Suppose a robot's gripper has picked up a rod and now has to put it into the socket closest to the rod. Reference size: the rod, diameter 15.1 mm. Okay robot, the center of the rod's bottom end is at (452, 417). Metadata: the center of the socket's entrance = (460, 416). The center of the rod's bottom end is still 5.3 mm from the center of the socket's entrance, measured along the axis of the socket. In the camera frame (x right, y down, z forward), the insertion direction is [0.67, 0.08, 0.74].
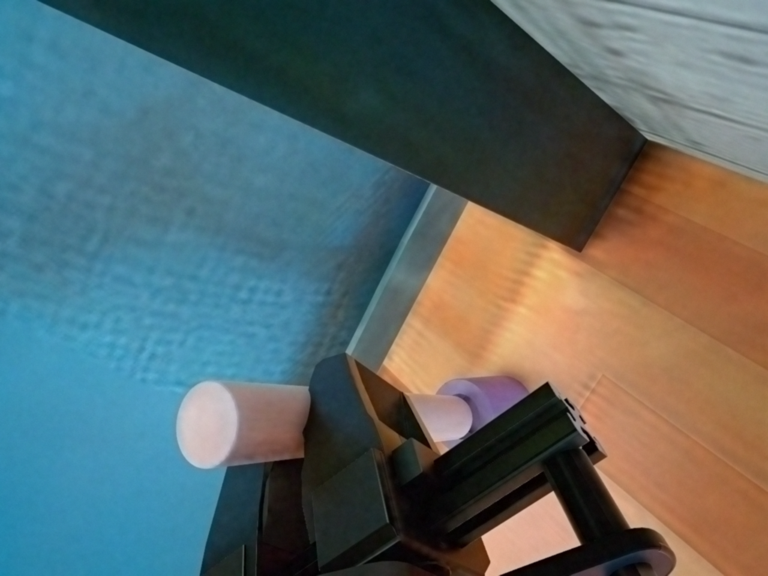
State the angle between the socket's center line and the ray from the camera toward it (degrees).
35°

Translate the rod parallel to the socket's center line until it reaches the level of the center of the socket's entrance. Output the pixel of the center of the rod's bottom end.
(460, 416)

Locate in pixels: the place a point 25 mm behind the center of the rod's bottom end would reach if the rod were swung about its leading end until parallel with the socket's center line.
(407, 424)

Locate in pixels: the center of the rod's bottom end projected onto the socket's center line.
(451, 417)

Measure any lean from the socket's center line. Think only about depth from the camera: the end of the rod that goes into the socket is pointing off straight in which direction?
Away from the camera

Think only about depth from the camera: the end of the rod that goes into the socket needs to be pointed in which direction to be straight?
Toward the camera

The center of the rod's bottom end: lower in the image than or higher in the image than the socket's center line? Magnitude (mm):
0.0 mm

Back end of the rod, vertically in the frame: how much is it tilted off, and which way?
3°, up

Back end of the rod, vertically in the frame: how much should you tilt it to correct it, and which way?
3°, down
